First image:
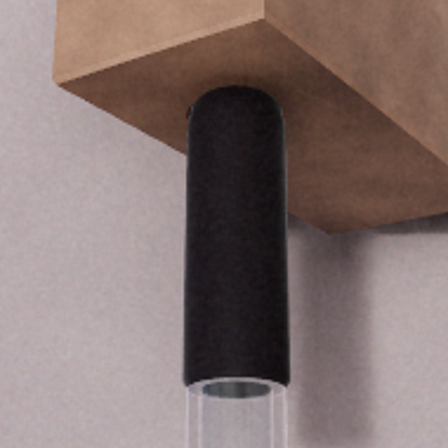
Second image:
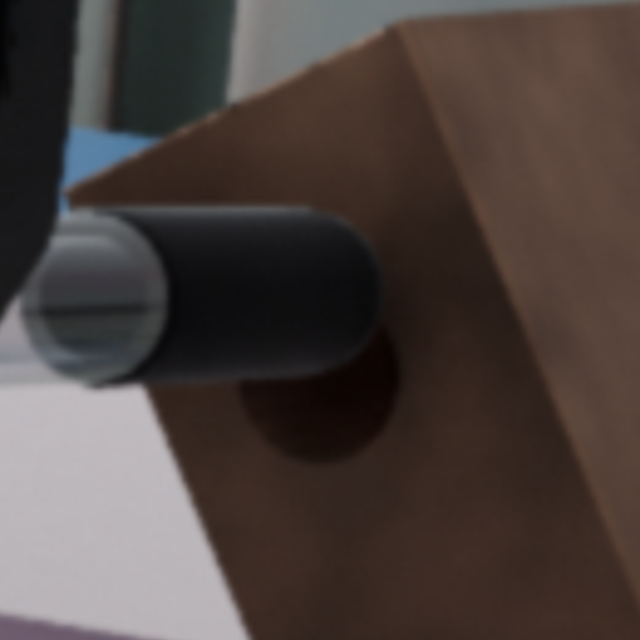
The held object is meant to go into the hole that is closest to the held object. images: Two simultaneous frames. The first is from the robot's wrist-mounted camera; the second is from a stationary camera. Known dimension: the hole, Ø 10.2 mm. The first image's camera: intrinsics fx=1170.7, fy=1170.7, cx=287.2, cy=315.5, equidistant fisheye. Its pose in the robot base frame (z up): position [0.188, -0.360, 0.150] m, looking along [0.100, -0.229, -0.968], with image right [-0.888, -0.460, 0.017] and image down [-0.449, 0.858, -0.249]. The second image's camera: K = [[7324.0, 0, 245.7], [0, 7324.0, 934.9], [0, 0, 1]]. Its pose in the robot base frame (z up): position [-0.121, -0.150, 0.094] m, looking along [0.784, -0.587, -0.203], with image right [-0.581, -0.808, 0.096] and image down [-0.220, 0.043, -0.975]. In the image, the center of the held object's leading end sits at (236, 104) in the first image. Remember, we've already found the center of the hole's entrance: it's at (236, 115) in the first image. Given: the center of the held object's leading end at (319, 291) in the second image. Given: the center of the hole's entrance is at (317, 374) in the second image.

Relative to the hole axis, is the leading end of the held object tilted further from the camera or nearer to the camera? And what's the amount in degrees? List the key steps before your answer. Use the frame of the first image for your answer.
If it were straight, the held object would be seen about 65° from end-on
It's seen about 62° from end-on
Its rear end leans 65 - 62 = 3° nearer to the camera, so its leading end points further from the camera
=> further, 3 degrees

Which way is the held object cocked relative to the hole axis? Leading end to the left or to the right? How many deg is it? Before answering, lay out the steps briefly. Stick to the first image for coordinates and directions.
Leading end at (236, 104)
30 mm back along its center line: (236, 403)
If it were straight, that would be at (238, 407)
The difference has a component of 2.3 px to the left
At about 11.09 px/mm, that's 2.3 / 11.09 = 0.2 mm
Its rear end leans asin(0.2 / 30) = 0° that way
=> 0 degrees

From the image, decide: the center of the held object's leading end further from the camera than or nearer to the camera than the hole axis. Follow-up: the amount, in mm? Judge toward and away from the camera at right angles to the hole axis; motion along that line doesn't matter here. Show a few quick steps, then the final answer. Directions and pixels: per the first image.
The first image: leading end at (236, 104), hole at (236, 115)
The second image: leading end at (319, 291), hole at (317, 374)
Let g be the gap along the axis, d the offset away from the first image's camera, and s the offset to the right in the first image
s ≈ 0.0 mm
In the first image it looks -1.0 mm out along the axis: 0.91 g + 0.41 d = -1.0
In the second image it looks -4.7 mm across the axis (down is positive): 0.95 d + 0.32 s = -4.7
Solving: g = 1.1 mm, d = -4.9 mm
=> nearer, 4.9 mm
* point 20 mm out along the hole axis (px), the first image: (237, 303)
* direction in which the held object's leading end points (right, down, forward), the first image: [-0.01, -0.95, 0.30]
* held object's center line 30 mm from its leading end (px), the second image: (82, 297)
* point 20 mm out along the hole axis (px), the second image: (163, 401)
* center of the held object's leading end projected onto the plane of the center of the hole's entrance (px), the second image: (327, 290)
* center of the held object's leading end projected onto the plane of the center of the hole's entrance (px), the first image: (236, 94)
